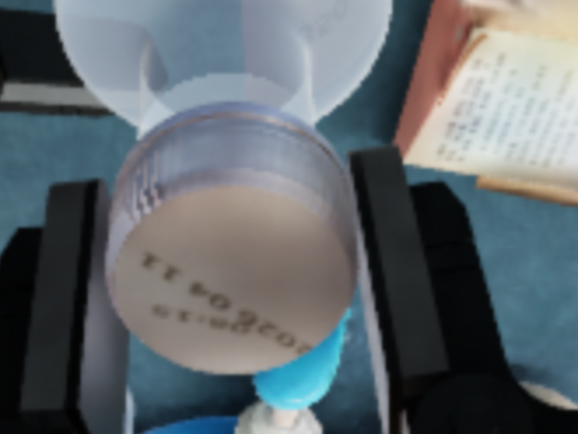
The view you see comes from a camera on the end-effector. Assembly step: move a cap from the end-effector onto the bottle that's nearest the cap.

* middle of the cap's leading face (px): (232, 207)
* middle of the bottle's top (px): (227, 143)
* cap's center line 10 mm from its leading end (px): (233, 248)
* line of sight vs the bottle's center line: 40.8 degrees
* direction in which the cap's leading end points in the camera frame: [0.01, -0.42, 0.91]
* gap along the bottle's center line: 8 mm
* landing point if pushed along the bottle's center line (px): (231, 169)
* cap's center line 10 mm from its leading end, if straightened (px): (234, 260)
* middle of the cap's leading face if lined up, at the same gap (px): (228, 181)

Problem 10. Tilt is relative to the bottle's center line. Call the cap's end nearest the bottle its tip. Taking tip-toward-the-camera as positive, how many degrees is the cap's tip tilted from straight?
-11.5 degrees

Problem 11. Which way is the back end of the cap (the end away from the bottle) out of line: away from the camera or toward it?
Toward it

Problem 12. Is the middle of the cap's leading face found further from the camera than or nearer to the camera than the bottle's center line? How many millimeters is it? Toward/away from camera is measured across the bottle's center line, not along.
further, 5 mm

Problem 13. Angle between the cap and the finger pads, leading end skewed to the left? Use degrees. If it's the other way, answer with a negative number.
0.3
